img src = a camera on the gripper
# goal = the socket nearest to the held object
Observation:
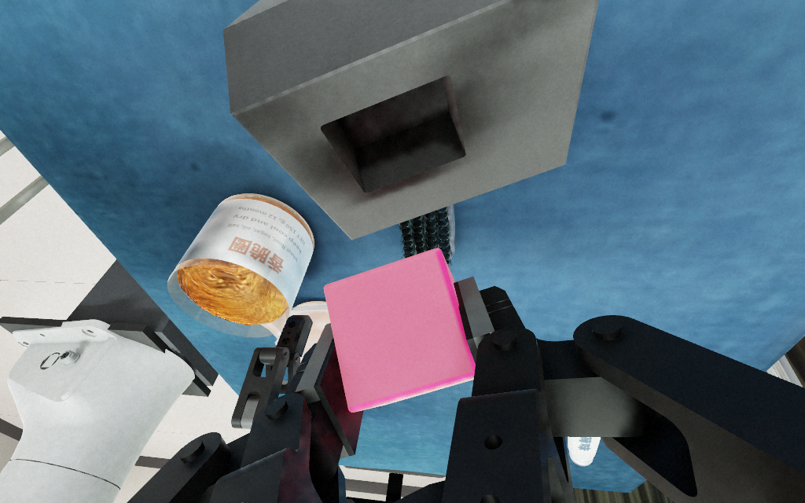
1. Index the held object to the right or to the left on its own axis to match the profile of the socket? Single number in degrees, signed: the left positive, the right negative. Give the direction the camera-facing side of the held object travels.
1
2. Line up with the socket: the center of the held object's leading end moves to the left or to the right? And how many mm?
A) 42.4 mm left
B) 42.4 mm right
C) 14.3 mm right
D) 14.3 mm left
C
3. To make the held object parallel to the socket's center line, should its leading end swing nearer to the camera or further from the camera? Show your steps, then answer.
Leading end at [394, 279]
30 mm back along its center line: [419, 372]
If it were straight, that would be at [418, 372]
The difference has a component of 1.1 px further from the camera
At about 0.51 px/mm, that's 1.1 / 0.51 = 2.2 mm
Its back end leans asin(2.2 / 30) = 4° that way, so its leading end points nearer to the camera
So: further
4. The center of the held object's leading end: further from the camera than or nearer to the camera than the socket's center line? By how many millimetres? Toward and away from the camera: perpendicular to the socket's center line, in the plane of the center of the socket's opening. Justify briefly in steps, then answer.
Leading end at [394, 279], socket at [401, 143]
Gap along the axis ≈ 39.1 mm
Pushed straight in, it lands at [369, 182]
Its miss has a component of 29.2 px further from the camera
Scale that way ≈ 1.77 px/mm
Offset = 29.2 / 1.77 = 16.5 mm
So: further, 16.5 mm
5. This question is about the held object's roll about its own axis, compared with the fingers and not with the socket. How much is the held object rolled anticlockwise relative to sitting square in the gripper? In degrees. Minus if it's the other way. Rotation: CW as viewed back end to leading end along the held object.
-1
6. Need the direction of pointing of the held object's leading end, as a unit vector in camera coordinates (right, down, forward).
[-0.26, -0.90, 0.34]
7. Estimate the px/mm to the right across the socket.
3.1
